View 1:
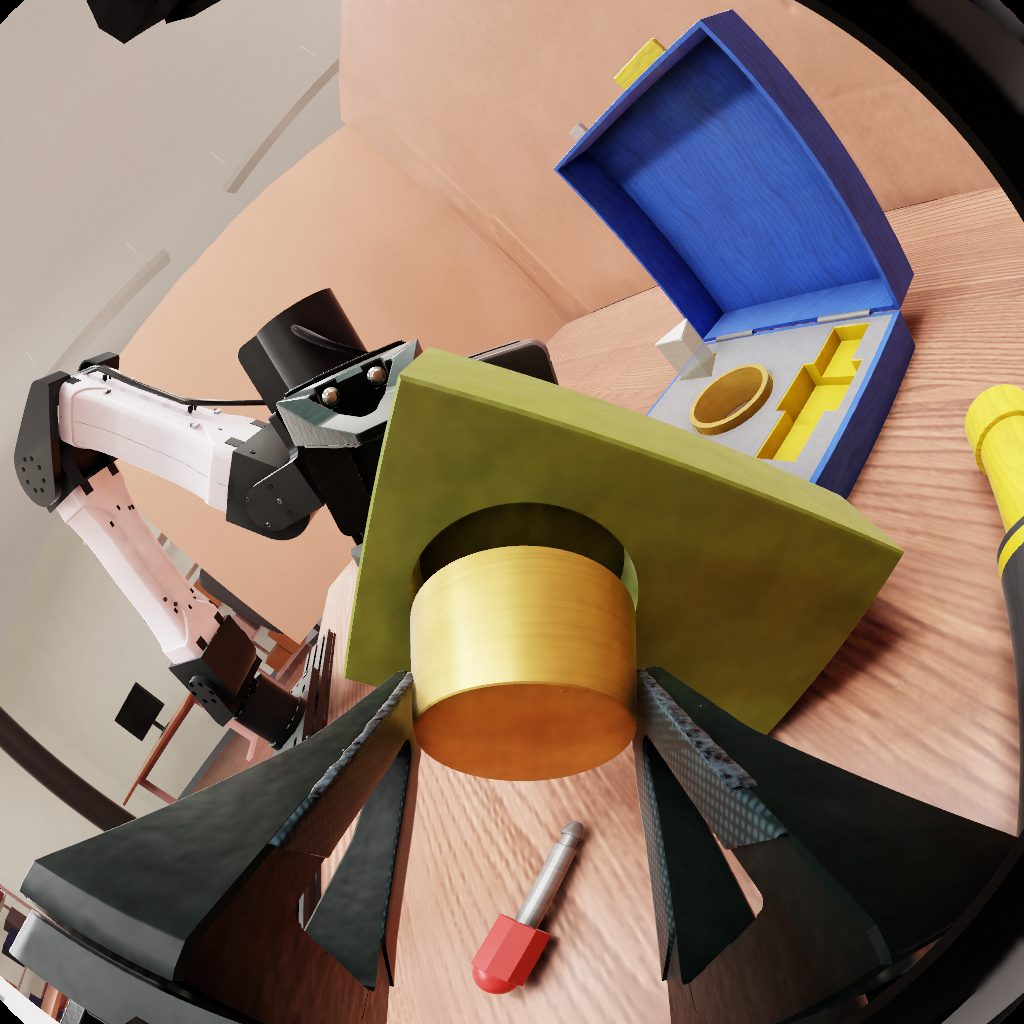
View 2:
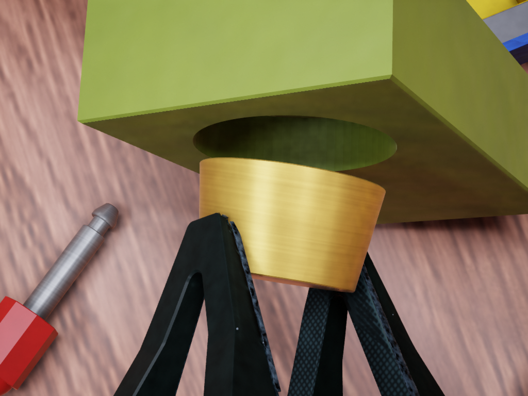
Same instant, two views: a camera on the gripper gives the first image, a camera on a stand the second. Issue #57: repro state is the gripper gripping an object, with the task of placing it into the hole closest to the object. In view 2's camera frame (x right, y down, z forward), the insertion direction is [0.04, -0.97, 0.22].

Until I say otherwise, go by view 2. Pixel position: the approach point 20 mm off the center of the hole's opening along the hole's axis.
(291,218)
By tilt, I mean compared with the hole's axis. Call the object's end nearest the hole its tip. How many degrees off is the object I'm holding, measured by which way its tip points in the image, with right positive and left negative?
7°
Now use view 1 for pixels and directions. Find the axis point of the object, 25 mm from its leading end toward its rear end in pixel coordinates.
(524,727)
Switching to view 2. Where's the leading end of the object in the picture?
(292,176)
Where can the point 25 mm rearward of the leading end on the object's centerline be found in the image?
(278,268)
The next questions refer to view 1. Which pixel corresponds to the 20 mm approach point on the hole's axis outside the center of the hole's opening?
(526,665)
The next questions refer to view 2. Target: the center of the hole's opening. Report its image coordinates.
(294,146)
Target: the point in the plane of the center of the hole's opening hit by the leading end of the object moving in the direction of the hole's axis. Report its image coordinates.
(293,146)
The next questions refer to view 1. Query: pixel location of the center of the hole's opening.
(524,606)
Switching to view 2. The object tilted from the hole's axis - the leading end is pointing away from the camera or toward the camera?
toward
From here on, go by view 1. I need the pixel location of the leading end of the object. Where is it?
(523,629)
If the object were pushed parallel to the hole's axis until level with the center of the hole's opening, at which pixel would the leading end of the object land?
(522,606)
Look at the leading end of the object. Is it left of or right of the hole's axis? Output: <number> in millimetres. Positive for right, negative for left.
0
